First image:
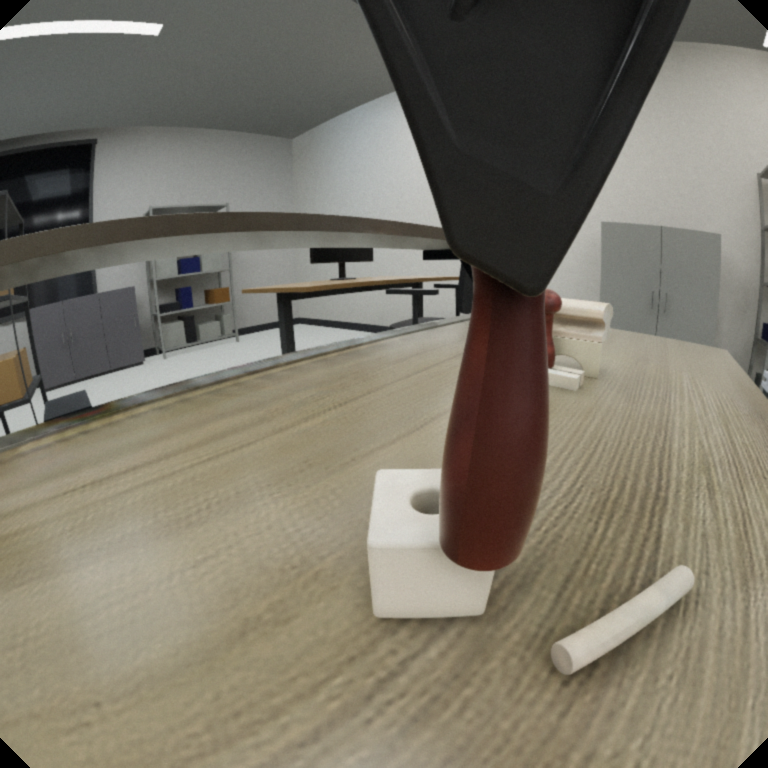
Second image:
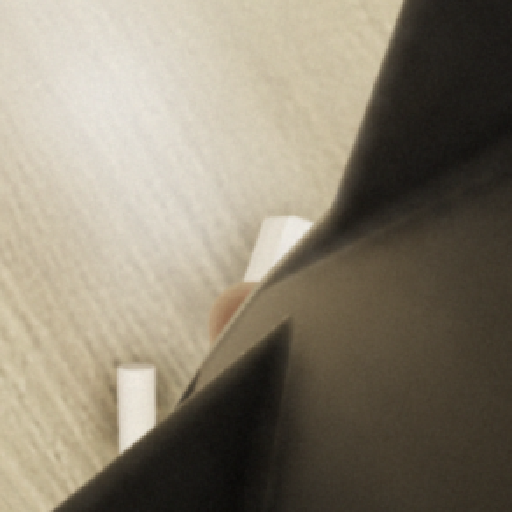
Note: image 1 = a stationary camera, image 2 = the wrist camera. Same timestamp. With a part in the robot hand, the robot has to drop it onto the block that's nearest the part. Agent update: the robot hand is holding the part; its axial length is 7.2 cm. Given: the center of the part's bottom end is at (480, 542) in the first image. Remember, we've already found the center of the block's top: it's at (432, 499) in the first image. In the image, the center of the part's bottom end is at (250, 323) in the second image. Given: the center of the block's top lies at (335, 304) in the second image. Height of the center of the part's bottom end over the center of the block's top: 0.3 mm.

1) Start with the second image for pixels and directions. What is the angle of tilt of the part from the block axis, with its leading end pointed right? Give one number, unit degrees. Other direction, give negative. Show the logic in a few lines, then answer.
Leading end at (250, 323)
10 mm back along its center line: (257, 331)
If it were straight, that would be at (258, 330)
The difference has a component of 0.6 px left
At about 5.27 px/mm, that's 0.6 / 5.27 = 0.1 mm
Its rear end leans asin(0.1 / 10) = 1° that way, so its leading end points right
Answer: 1
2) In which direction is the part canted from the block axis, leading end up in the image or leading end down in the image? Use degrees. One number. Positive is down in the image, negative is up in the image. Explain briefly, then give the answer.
Leading end at (250, 323)
10 mm back along its center line: (257, 331)
If it were straight, that would be at (258, 330)
The difference has a component of 0.9 px down in the image
At about 5.3 px/mm, that's 0.9 / 5.3 = 0.2 mm
Its rear end leans asin(0.2 / 10) = 1° that way, so its leading end points up in the image
Answer: -1
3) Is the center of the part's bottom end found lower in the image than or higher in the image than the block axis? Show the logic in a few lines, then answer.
Leading end at (250, 323), block at (335, 304)
Gap along the axis ≈ 0.3 mm
Pushed straight on, it lands at (249, 323)
Its miss has a component of 17.8 px down in the image
Scale that way ≈ 4.9 px/mm
Offset = 17.8 / 4.9 = 3.6 mm
Answer: lower
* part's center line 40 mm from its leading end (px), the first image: (507, 347)
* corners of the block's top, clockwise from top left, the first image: (376, 467), (481, 465), (505, 538), (365, 542)
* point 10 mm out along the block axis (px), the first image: (433, 464)
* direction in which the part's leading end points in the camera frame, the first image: [0.01, 0.95, 0.32]
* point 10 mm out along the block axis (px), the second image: (349, 309)
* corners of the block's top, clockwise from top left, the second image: (289, 213), (420, 259), (377, 389), (245, 350)
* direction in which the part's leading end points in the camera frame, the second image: [-0.14, -0.14, 0.98]
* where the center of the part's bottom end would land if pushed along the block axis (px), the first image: (480, 543)
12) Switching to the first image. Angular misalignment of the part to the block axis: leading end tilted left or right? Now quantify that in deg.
left, 1°
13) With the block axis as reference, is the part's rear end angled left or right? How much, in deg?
right, 1°
